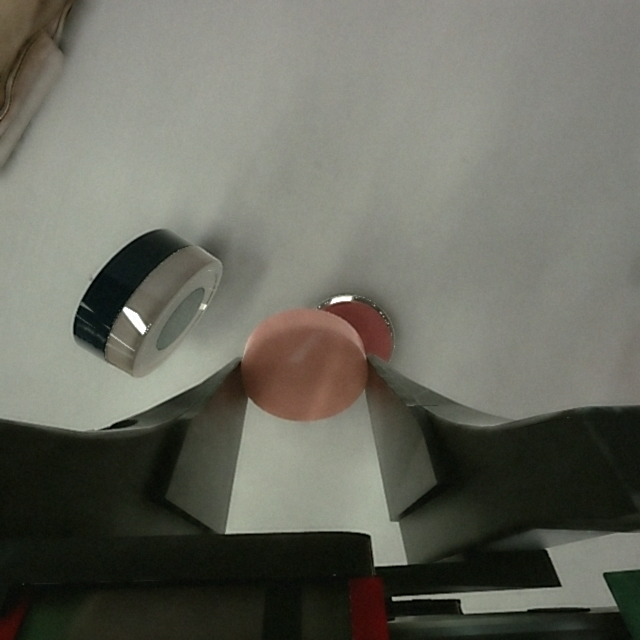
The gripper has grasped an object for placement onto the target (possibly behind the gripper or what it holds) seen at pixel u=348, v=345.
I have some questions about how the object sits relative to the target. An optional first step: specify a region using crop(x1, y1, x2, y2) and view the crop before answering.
crop(160, 150, 490, 480)
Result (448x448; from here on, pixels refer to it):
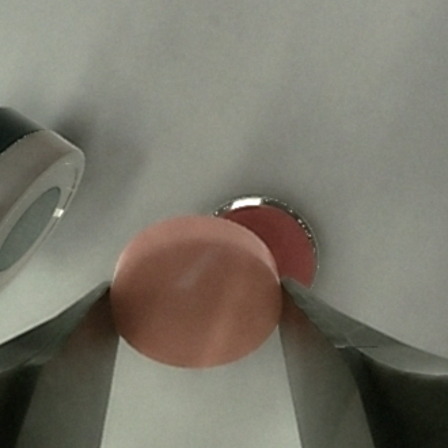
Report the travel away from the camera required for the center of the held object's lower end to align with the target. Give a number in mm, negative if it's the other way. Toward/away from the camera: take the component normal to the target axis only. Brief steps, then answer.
Leading end at (196, 284), target at (255, 265)
Gap along the axis ≈ 26.1 mm
Pushed straight on, it lands at (199, 264)
Its miss has a component of 8.1 px towards the camera
Scale that way ≈ 2.39 px/mm
Offset = 8.1 / 2.39 = 3.4 mm
=> 3.4
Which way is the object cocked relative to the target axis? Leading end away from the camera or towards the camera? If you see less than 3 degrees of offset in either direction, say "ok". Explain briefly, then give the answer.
If it were straight, the object would be seen about 18° from end-on
It's seen about 39° from end-on
Its rear end leans 39 - 18 = 21° away from the camera, so its leading end points towards the camera
=> towards
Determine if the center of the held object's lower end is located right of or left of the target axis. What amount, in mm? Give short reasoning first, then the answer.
Leading end at (196, 284), target at (255, 265)
Gap along the axis ≈ 26.1 mm
Pushed straight on, it lands at (199, 264)
Its miss has a component of 55.6 px left
Scale that way ≈ 2.47 px/mm
Offset = 55.6 / 2.47 = 22.5 mm
=> left, 22.5 mm
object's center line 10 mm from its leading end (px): (196, 304)
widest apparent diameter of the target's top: 120 px
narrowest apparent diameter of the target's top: 114 px
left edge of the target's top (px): (195, 273)
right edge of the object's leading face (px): (277, 276)
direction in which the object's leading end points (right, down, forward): [-0.03, -0.53, 0.85]
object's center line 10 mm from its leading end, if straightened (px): (195, 294)
